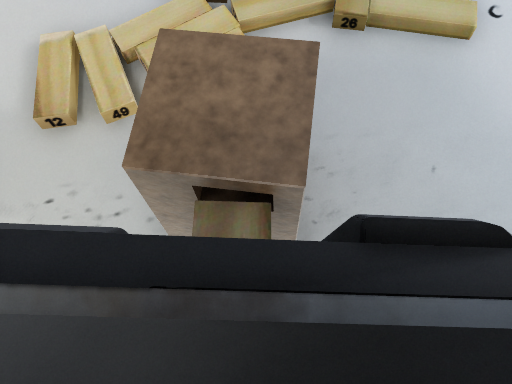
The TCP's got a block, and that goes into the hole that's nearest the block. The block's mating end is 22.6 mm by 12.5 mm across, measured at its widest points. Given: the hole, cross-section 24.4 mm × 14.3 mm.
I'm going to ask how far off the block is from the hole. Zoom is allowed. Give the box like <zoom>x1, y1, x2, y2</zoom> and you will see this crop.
<zoom>170, 130, 340, 300</zoom>
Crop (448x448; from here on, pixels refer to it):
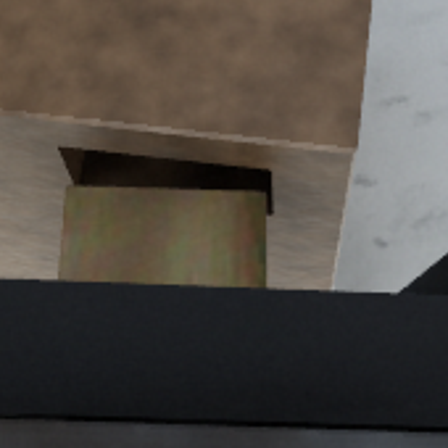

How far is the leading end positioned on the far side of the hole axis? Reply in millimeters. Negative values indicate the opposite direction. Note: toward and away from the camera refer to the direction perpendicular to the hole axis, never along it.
-0.1

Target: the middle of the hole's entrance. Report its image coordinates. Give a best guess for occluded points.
(169,182)

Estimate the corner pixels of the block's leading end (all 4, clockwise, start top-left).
(64,183), (269,190), (260,234), (72,229)

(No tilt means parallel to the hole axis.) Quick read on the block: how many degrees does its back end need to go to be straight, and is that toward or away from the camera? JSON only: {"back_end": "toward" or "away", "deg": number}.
{"back_end": "away", "deg": 4.8}

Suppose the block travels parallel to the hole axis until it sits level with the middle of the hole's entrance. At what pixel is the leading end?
(171,182)

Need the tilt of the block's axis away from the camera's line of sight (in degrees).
65.4°

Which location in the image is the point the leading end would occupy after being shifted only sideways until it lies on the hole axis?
(164,210)

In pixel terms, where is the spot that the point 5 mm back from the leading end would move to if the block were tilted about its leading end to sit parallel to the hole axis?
(160,251)

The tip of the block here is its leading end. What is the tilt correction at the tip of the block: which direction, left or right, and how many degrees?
Right, 6.6°

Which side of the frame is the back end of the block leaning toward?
Right

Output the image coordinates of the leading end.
(167,210)

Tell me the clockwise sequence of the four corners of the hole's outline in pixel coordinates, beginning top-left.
(57,146), (273,170), (272,215), (76,193)

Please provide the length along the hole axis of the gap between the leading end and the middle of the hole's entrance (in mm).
3.5 mm
